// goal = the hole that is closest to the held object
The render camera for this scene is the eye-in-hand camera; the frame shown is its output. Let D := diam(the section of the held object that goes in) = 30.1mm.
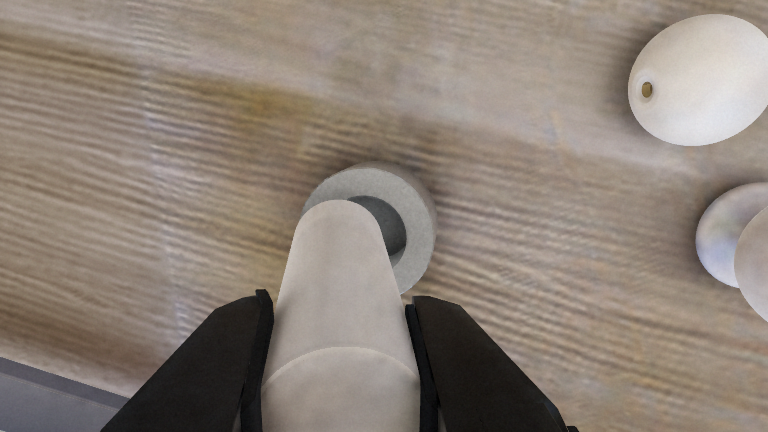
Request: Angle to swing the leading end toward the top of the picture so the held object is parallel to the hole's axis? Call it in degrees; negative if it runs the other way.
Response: -5
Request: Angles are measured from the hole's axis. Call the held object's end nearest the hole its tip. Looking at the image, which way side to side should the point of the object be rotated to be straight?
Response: Right
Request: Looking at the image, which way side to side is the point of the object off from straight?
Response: Left
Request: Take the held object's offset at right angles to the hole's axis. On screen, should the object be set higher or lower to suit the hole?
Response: lower
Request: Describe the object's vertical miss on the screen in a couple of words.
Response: Too far up
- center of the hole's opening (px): [364, 236]
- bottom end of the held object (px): [338, 242]
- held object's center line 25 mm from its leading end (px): [338, 270]
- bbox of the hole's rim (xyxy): [324, 195, 406, 277]
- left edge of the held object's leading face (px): [293, 244]
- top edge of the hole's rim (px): [364, 195]
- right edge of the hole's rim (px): [406, 238]
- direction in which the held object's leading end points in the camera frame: [-0.09, -0.28, 0.96]
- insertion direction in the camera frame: [0.15, -0.20, 0.97]
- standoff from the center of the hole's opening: 19 mm
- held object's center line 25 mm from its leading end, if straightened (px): [317, 263]
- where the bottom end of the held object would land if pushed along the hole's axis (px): [350, 229]
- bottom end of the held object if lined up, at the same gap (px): [354, 250]
